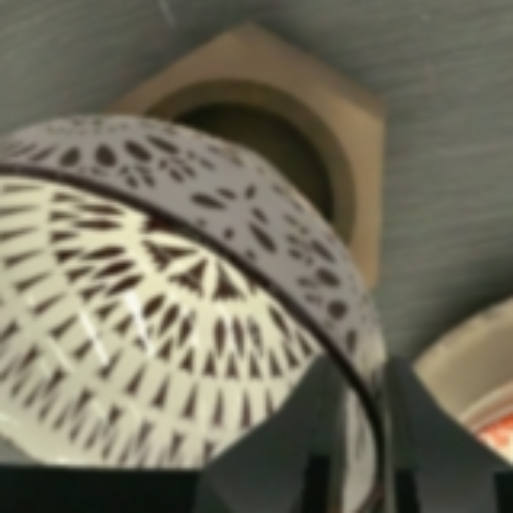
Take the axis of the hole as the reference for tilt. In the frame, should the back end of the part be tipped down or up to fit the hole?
up

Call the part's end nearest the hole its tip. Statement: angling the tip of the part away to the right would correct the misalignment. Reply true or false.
false

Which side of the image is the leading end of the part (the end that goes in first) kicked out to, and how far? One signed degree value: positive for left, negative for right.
-13°

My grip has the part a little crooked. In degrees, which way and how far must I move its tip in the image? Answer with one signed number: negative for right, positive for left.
13°
